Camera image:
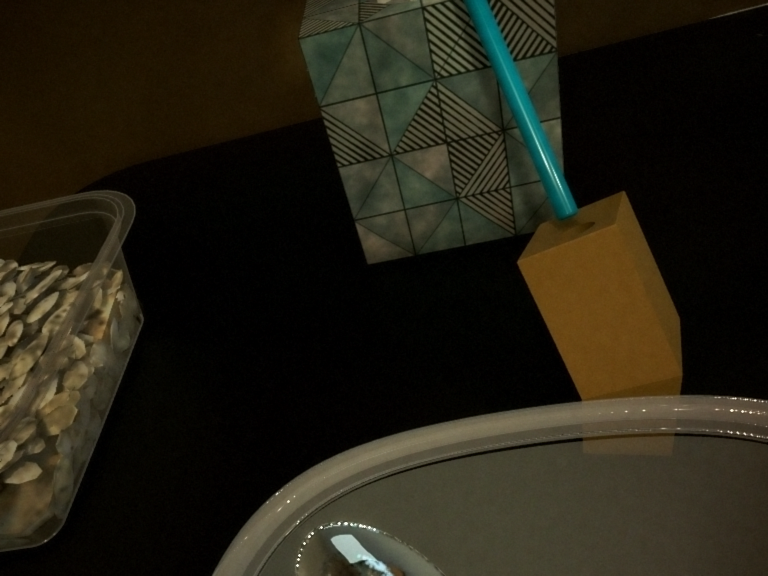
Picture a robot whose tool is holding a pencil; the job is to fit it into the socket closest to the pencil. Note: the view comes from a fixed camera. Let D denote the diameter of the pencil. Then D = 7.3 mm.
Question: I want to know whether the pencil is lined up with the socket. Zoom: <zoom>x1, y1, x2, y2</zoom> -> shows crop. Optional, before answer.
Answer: <zoom>520, 110, 650, 240</zoom>
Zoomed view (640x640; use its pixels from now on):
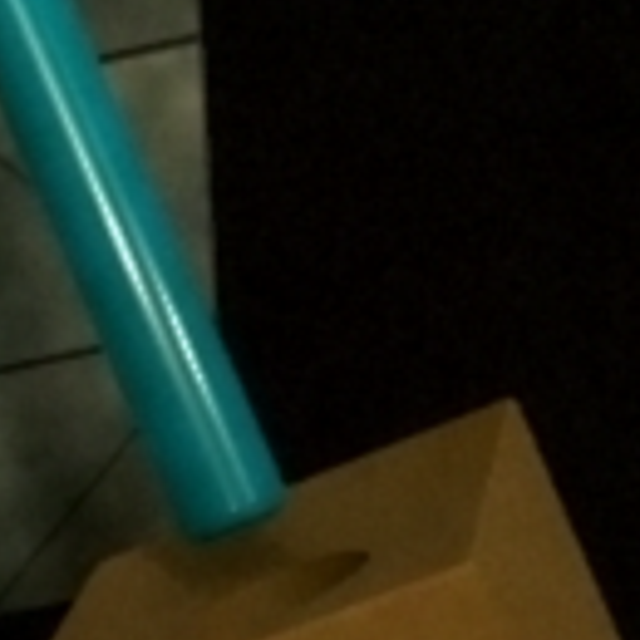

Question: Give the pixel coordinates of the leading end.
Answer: (241, 531)

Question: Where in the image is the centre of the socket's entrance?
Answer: (279, 592)

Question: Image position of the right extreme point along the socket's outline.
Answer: (369, 553)

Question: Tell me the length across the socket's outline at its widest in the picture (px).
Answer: 193

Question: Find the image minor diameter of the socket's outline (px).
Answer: 40

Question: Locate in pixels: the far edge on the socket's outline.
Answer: (271, 574)

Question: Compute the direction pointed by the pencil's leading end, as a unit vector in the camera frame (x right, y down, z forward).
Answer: [0.36, 0.93, -0.13]

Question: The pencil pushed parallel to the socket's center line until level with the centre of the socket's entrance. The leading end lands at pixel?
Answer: (266, 586)

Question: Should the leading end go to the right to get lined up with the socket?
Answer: yes

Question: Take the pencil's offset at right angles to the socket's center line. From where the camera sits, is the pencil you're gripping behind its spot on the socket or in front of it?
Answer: Behind

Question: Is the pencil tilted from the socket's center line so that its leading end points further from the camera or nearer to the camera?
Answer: nearer

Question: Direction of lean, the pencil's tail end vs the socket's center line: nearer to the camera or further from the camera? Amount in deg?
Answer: 18.3° further
